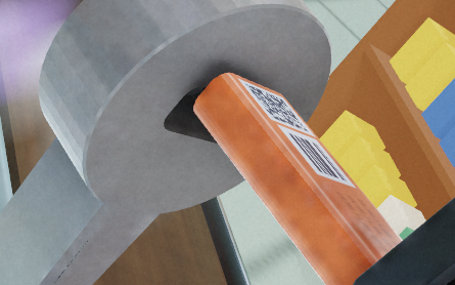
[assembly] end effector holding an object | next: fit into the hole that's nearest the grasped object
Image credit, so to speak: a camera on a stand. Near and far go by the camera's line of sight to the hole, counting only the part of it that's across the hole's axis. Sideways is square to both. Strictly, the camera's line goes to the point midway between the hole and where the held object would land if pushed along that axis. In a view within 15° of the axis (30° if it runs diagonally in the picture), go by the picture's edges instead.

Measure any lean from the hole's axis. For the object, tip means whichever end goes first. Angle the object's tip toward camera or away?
toward
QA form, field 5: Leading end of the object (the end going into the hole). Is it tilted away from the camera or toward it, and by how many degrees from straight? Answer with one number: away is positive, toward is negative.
2.3°
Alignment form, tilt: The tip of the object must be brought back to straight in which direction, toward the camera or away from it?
The tip must be brought back 2.3° toward the camera.
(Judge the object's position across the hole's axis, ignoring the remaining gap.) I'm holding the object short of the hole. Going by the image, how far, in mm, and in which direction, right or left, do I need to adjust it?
6.4 mm, left
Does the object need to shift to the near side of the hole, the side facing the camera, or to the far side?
far
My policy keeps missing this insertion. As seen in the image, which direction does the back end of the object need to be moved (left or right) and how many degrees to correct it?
Left, 1.7 degrees
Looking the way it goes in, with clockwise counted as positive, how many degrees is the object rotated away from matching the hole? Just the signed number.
+2.5
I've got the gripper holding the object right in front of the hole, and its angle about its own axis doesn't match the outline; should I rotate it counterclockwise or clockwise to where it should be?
Rotate it 2.5° counterclockwise.
